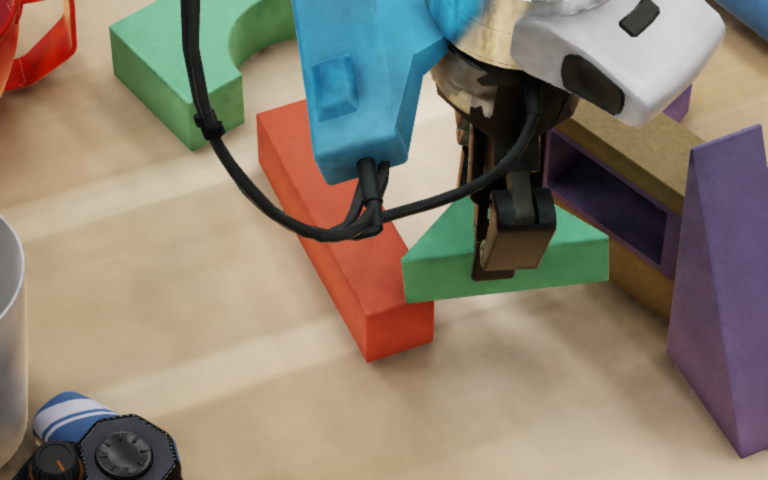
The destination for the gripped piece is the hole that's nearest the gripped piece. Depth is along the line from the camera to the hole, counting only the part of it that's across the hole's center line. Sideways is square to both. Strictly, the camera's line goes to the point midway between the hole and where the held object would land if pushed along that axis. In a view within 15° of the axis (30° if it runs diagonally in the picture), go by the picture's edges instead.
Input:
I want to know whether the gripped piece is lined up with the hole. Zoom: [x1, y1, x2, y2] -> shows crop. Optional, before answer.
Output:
[380, 0, 720, 340]
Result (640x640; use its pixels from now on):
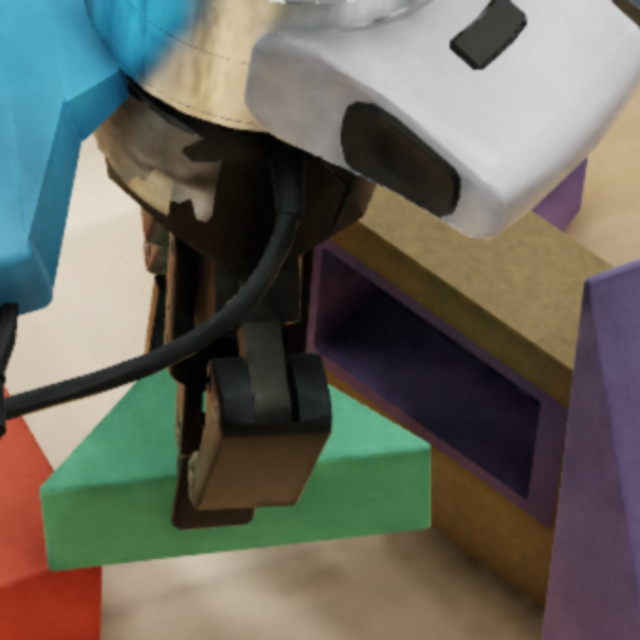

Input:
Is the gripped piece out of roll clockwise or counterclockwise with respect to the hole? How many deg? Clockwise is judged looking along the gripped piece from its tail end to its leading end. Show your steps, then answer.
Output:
Across its leading end, its midline runs from (205, 349) to (433, 483)
Matched to the hole, that would run from (205, 350) to (433, 483)
So it's rolled about 0°
So: 0°

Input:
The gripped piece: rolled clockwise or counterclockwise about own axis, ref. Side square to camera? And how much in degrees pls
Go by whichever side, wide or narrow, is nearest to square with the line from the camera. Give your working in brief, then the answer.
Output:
Across its leading end, its midline runs from (205, 349) to (433, 483)
Square to the camera, that would run from (212, 322) to (424, 509)
So it's rolled about 23° counterclockwise
So: Counterclockwise, 23°

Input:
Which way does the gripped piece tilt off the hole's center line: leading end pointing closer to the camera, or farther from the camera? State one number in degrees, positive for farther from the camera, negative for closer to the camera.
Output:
-4

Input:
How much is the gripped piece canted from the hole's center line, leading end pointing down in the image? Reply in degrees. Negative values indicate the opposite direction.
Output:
-9

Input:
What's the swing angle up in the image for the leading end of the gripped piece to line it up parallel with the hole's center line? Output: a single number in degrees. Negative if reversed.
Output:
-9
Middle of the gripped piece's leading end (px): (318, 416)
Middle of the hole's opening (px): (424, 373)
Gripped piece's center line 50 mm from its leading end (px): (203, 546)
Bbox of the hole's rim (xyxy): [313, 246, 541, 501]
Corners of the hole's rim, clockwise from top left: (322, 246), (541, 400), (527, 501), (313, 348)
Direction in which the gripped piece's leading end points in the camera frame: [0.62, -0.67, 0.41]
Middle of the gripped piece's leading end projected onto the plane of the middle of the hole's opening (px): (409, 343)
